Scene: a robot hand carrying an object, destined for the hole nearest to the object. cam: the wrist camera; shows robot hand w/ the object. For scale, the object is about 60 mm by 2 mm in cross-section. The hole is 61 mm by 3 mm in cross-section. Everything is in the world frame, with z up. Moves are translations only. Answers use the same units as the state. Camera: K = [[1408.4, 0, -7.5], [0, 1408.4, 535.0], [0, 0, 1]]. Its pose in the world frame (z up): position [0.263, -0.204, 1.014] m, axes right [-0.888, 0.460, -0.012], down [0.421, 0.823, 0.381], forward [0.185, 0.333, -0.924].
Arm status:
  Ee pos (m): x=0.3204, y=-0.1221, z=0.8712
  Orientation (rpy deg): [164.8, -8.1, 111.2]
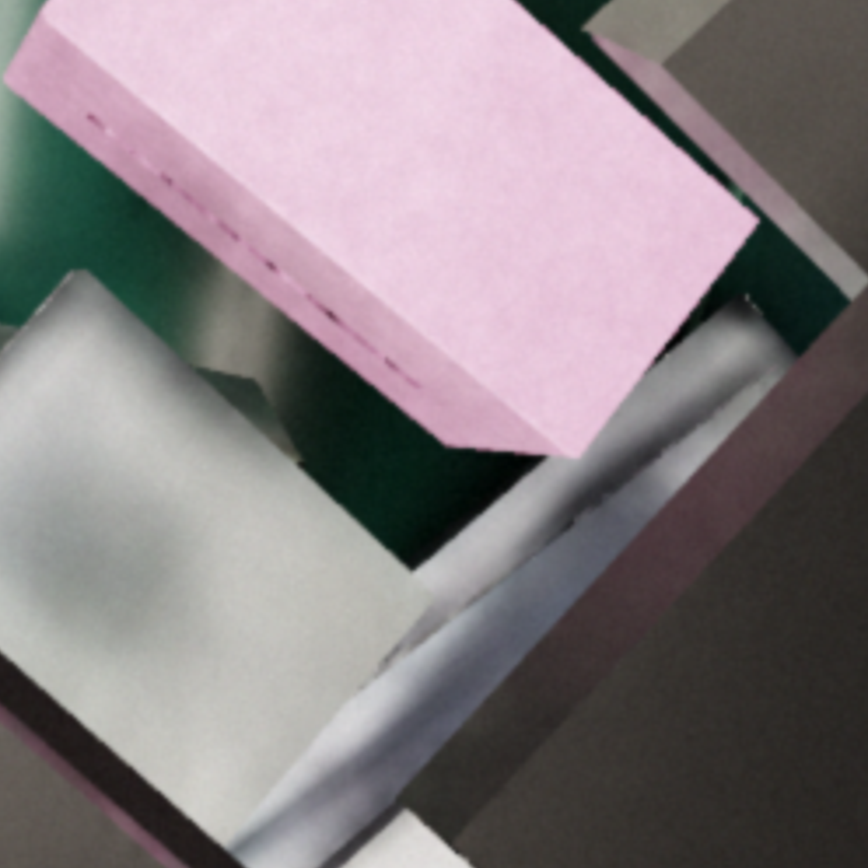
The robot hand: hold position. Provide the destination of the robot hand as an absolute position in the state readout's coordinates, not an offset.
x=0.3204, y=-0.1221, z=0.8712
